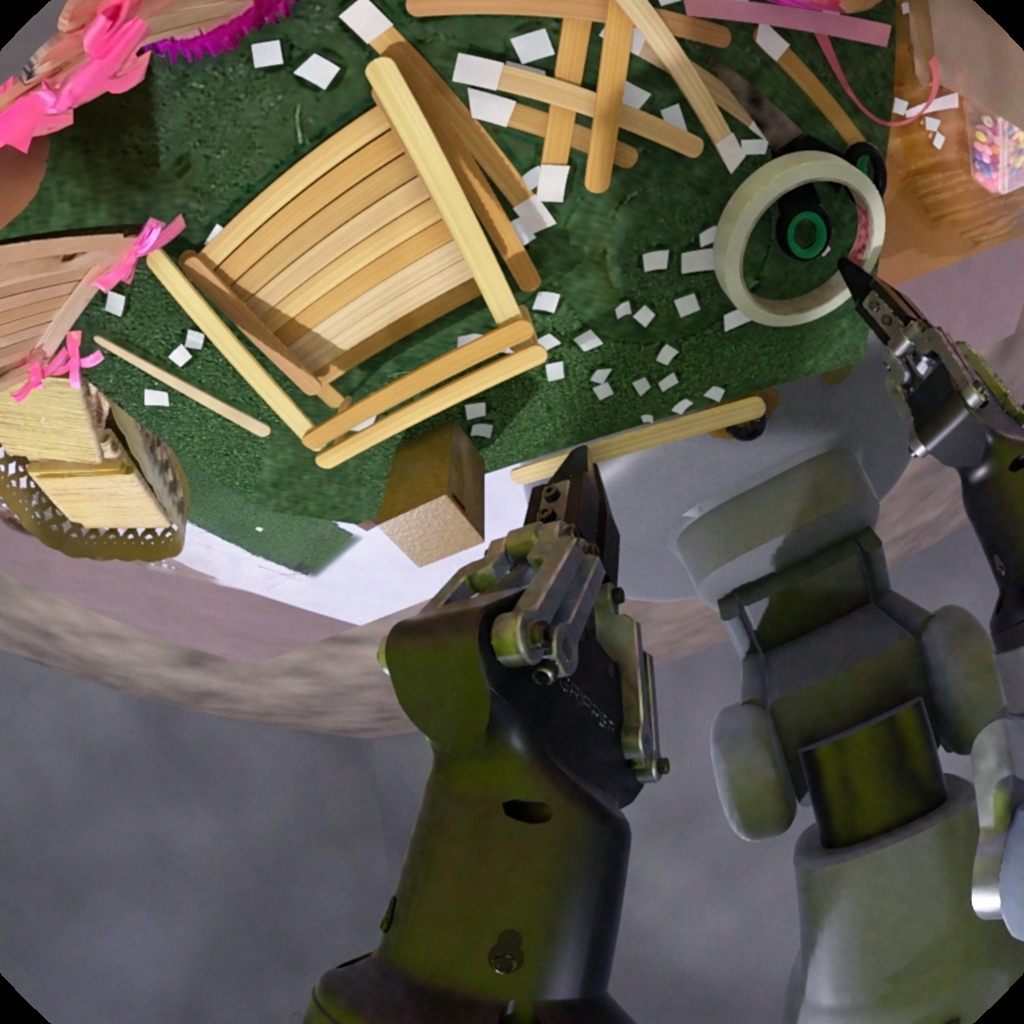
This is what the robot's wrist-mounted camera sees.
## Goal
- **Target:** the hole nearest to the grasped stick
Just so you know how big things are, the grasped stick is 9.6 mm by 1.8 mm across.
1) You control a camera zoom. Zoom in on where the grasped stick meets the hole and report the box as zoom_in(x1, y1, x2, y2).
zoom_in(430, 360, 620, 550)
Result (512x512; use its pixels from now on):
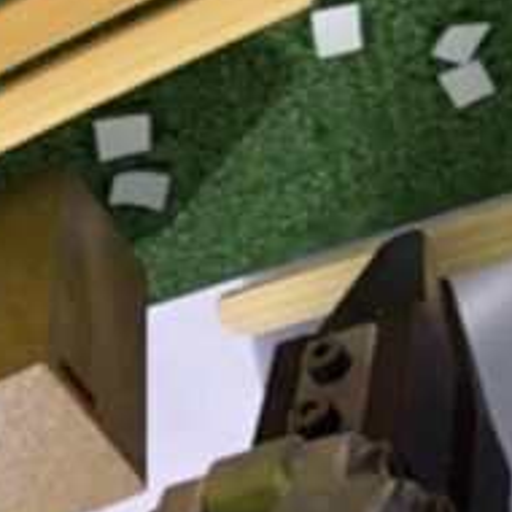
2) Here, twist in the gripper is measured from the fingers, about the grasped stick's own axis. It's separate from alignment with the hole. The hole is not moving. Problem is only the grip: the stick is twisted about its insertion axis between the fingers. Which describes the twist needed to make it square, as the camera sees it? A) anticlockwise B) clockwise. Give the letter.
B
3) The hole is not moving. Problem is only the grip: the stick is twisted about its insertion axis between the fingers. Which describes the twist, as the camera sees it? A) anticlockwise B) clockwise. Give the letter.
A
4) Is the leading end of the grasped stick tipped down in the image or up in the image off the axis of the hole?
up
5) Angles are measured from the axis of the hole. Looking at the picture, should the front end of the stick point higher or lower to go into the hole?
lower
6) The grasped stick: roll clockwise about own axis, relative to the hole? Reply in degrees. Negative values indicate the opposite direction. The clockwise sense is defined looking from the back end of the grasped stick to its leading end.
-3
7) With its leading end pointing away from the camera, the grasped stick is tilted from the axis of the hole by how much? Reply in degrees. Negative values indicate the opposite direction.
11
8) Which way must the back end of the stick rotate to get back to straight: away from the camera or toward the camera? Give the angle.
Away from the camera, 11°
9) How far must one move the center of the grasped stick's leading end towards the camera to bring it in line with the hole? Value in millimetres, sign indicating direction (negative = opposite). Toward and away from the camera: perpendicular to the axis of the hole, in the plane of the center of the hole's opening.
1.9
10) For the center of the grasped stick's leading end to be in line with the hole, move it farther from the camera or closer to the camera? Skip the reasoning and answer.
closer
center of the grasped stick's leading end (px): (220, 319)
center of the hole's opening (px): (77, 384)
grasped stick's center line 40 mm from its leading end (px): (450, 250)
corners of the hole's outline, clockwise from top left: (60, 355), (95, 398), (94, 412), (59, 368)
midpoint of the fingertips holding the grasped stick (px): (421, 249)
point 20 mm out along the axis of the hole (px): (182, 338)
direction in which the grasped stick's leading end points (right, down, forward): [-0.86, 0.23, 0.45]
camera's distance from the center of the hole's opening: 21.4 cm
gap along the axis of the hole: 26.6 mm
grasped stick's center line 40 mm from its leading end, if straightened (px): (448, 221)
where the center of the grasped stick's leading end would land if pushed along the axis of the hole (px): (80, 380)
